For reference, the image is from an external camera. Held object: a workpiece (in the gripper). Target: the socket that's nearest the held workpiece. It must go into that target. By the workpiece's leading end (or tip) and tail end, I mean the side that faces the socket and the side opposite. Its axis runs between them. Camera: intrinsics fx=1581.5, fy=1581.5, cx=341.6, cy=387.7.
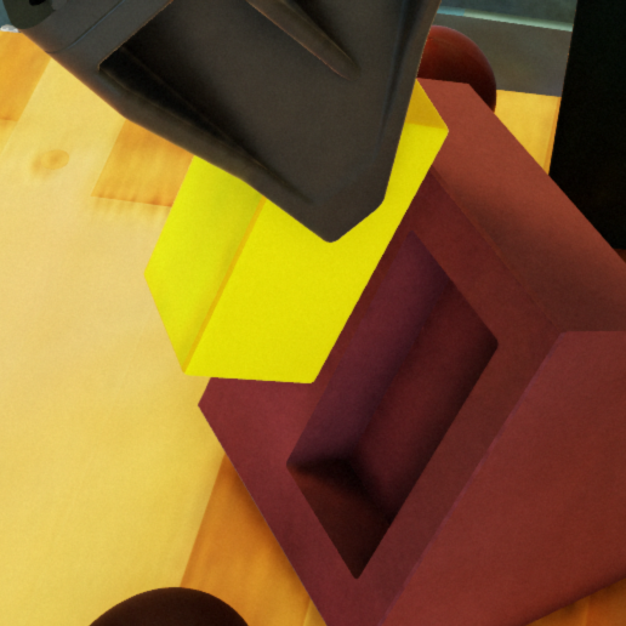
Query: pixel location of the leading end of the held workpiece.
(352, 215)
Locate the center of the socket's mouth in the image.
(382, 409)
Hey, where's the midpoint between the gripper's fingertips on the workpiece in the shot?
(325, 160)
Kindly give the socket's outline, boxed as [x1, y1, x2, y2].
[284, 227, 500, 581]
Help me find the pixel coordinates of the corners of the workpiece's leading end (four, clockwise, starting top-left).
(391, 35), (453, 131), (315, 386), (267, 286)
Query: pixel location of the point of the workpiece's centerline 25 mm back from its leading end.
(231, 200)
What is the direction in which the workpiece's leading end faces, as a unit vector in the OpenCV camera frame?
[0.85, 0.05, 0.52]
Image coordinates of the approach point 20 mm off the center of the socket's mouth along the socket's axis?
(299, 413)
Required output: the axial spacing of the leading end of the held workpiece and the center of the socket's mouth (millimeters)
14.0 mm
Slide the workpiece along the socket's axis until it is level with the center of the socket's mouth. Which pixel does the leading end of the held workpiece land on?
(410, 218)
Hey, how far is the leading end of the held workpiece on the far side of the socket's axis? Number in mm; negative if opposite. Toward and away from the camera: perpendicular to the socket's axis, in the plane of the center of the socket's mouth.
-8.5
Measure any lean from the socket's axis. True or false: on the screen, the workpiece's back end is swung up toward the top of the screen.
True
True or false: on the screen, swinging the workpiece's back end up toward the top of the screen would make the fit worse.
True
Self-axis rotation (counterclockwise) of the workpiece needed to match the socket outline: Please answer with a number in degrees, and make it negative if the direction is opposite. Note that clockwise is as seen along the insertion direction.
1.4
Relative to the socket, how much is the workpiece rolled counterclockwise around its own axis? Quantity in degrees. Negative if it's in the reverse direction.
-1.4
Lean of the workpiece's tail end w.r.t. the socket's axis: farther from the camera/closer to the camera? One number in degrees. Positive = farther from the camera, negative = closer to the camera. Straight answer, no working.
5.7
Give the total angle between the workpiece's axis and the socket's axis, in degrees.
7.3°
